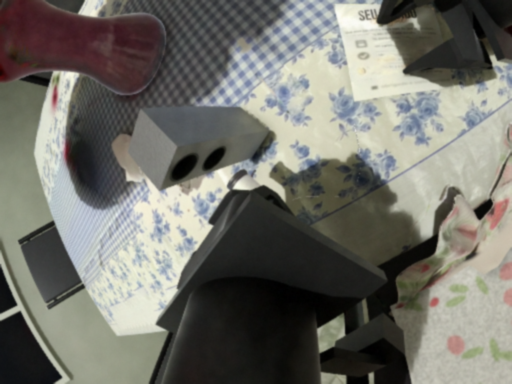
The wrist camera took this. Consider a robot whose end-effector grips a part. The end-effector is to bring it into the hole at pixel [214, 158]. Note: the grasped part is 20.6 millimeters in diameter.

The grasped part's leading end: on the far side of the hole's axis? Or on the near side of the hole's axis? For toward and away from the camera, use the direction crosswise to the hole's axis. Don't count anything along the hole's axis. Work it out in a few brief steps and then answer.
Leading end at [235, 178], hole at [214, 158]
Gap along the axis ≈ 20.0 mm
Pushed straight in, it lands at [218, 162]
Its miss has a component of 5.8 px to the far side
Scale that way ≈ 0.47 px/mm
Offset = 5.8 / 0.47 = 12.3 mm
So: far side
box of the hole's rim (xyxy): [203, 147, 224, 169]
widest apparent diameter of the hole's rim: 28 px
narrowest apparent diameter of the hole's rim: 11 px
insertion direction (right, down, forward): [-0.72, -0.67, 0.17]
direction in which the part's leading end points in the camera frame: [-0.72, -0.67, 0.20]
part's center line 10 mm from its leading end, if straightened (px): [244, 187]
